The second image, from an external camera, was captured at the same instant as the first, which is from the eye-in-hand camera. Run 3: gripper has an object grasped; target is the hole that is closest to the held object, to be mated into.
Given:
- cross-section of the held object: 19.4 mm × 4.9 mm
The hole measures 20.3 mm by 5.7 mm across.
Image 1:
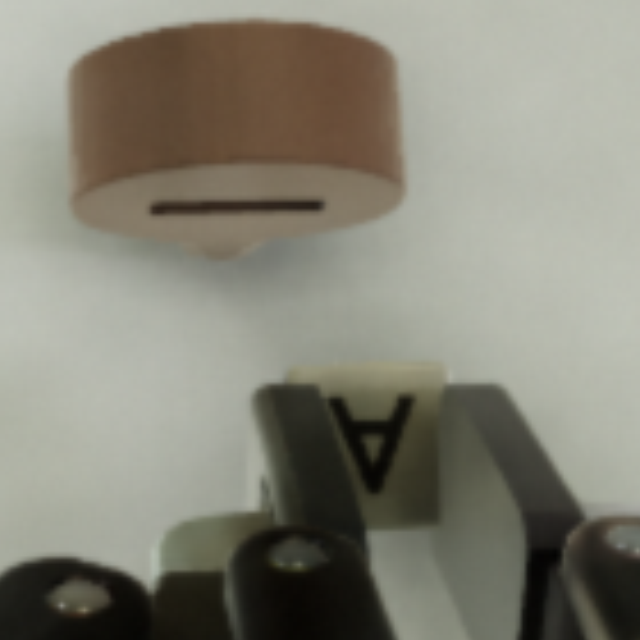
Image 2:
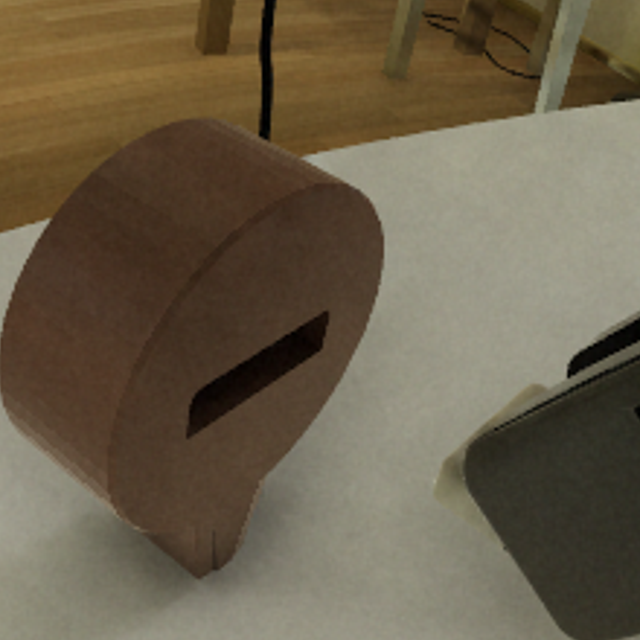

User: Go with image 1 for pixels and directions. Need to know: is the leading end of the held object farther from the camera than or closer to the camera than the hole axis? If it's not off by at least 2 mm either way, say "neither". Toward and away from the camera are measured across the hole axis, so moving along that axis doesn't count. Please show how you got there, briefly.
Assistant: Image 1: leading end at (366, 364), hole at (238, 206)
Image 2: leading end at (482, 431), hole at (262, 370)
Let g be the gap along the axis, d the offset away from image 1's camera, and s the offset to the right in image 1
s ≈ 14.0 mm
In image 1 it looks 18.8 mm out along the axis: 0.97 g + 0.23 d - 0.01 s = 18.8
In image 2 it looks -7.8 mm across the axis (down is positive): 0.6 d - 0.8 s = -7.8
Solving: g = 18.2 mm, d = 5.7 mm
So: Farther

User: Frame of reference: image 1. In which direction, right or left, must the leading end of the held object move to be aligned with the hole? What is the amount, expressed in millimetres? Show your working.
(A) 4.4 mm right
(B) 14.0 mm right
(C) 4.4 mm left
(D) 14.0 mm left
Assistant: Leading end at (366, 364), hole at (238, 206)
Gap along the axis ≈ 18.1 mm
Pushed straight in, it lands at (358, 212)
Its miss has a component of 119.6 px right
Scale that way ≈ 8.57 px/mm
Offset = 119.6 / 8.57 = 14.0 mm
So: D

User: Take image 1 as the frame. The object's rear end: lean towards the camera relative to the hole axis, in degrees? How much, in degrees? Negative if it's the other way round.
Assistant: 1

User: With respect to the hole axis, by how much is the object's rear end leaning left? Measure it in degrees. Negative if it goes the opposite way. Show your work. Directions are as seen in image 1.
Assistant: Leading end at (366, 364)
10 mm back along its center line: (370, 450)
If it were straight, that would be at (370, 450)
The difference has a component of 0.9 px left
At about 8.62 px/mm, that's 0.9 / 8.62 = 0.1 mm
Its rear end leans asin(0.1 / 10) = 1° that way, so its leading end points right
So: 1
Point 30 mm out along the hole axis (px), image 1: (249, 468)
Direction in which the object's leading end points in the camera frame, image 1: [-0.02, -0.99, 0.14]
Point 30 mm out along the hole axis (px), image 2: (521, 552)
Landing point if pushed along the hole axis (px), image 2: (345, 339)
